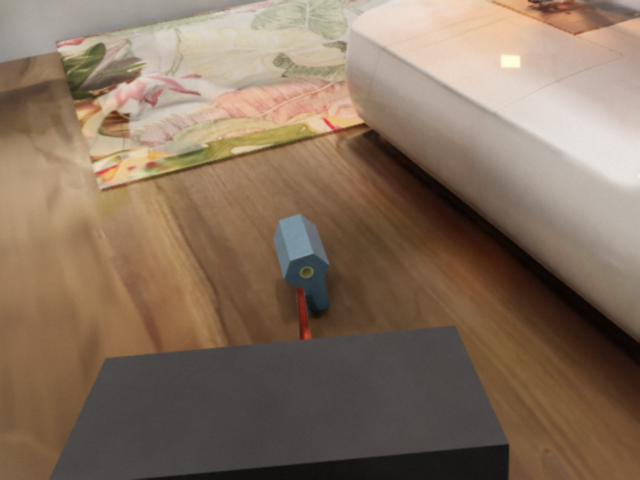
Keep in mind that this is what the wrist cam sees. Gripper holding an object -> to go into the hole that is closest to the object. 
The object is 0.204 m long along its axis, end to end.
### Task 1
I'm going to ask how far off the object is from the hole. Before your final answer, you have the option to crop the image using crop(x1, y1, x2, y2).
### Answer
crop(240, 240, 340, 340)
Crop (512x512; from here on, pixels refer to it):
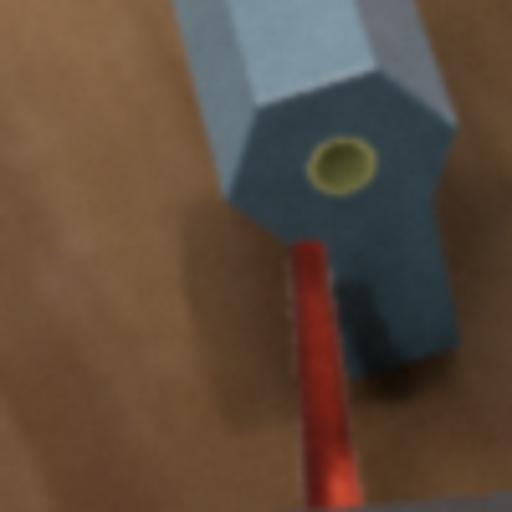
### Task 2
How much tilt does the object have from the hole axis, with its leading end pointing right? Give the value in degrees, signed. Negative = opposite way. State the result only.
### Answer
+8
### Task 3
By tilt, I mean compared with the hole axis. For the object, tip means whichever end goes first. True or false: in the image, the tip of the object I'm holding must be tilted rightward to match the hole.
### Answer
False
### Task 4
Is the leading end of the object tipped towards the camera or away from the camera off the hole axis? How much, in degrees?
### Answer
1 degree towards
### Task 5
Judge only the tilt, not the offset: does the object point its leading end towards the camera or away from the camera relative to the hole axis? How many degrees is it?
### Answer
1 degree towards
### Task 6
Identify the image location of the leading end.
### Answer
[307, 248]
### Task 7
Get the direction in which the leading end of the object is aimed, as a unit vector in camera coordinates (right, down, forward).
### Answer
[-0.08, -0.61, 0.79]
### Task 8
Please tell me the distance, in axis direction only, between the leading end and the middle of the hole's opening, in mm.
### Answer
10
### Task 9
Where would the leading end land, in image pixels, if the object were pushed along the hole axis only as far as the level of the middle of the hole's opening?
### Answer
[287, 178]
